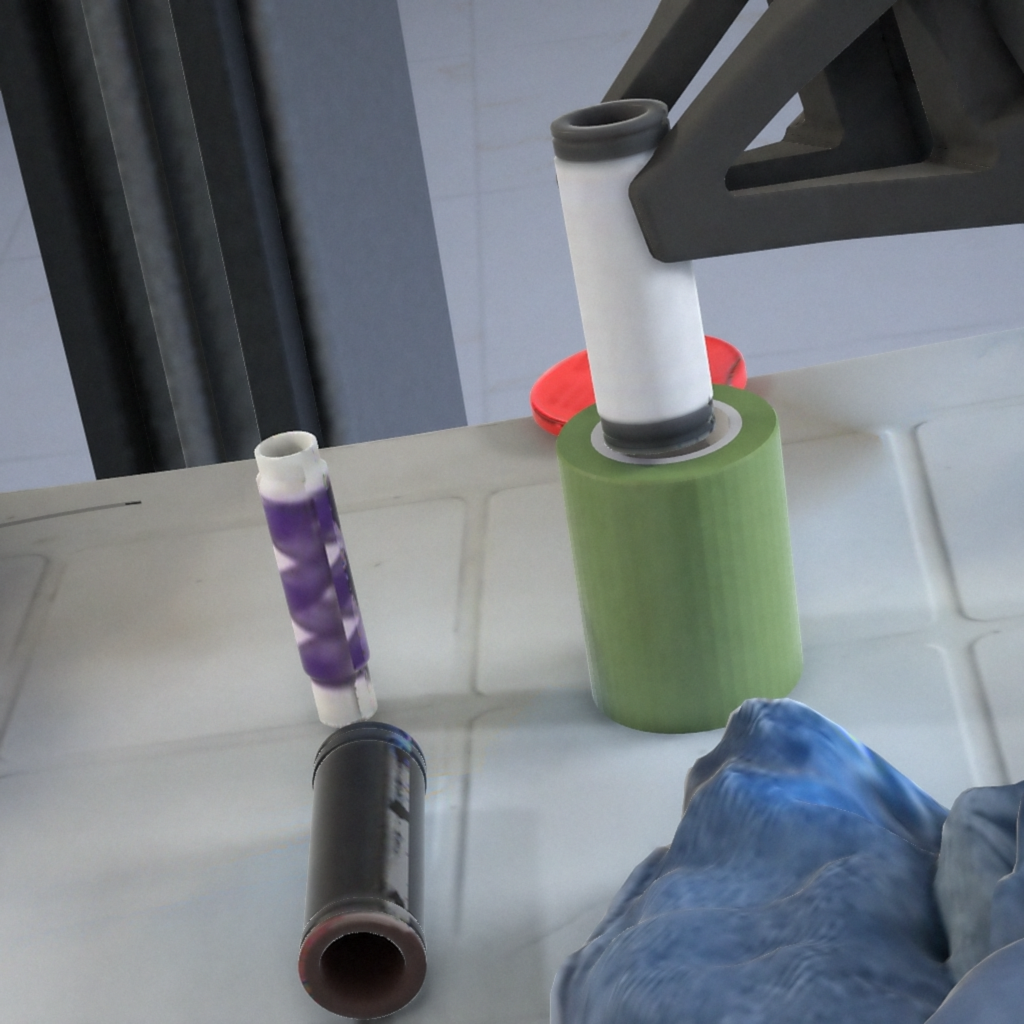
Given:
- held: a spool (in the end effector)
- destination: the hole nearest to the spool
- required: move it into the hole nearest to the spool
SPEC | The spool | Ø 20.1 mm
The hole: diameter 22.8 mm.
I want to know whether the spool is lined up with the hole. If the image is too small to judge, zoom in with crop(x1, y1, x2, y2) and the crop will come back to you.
crop(320, 40, 950, 670)
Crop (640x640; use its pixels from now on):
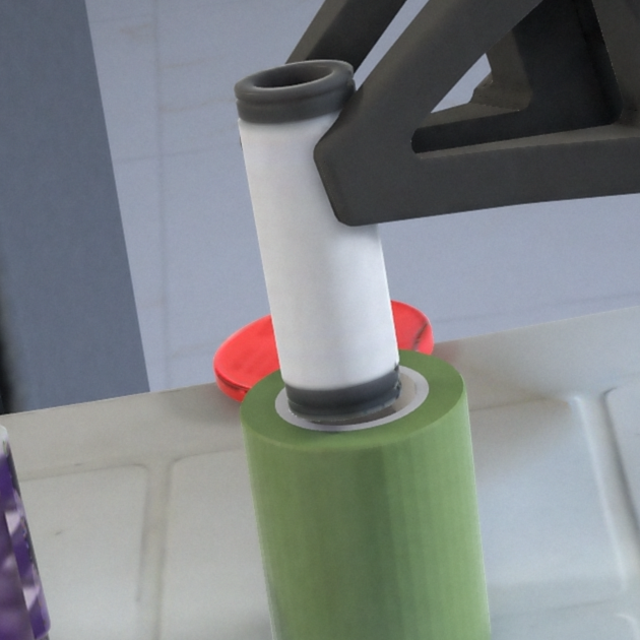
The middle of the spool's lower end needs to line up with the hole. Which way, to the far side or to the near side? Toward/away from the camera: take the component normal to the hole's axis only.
Far side
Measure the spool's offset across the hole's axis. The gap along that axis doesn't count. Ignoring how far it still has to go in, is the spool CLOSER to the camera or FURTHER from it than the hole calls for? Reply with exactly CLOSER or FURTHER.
CLOSER
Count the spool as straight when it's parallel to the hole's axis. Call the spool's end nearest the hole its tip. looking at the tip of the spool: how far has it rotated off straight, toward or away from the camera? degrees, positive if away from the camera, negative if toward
-5°
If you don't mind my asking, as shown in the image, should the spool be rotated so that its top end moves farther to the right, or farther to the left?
Its top end should move 2° farther to the right.
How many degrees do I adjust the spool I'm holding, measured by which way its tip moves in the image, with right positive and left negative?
-2°
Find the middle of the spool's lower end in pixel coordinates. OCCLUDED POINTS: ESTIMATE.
[345, 399]
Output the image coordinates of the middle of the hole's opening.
[351, 395]
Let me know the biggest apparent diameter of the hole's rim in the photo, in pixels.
132
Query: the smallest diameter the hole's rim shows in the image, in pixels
56
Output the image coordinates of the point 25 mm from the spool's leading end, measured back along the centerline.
[323, 261]
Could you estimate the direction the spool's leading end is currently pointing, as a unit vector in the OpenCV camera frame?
[0.17, 0.91, 0.37]
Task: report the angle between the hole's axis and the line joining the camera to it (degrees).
64
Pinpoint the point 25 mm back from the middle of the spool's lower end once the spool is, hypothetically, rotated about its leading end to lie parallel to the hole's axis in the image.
[328, 265]
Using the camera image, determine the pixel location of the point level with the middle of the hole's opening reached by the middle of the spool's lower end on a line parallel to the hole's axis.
[347, 410]
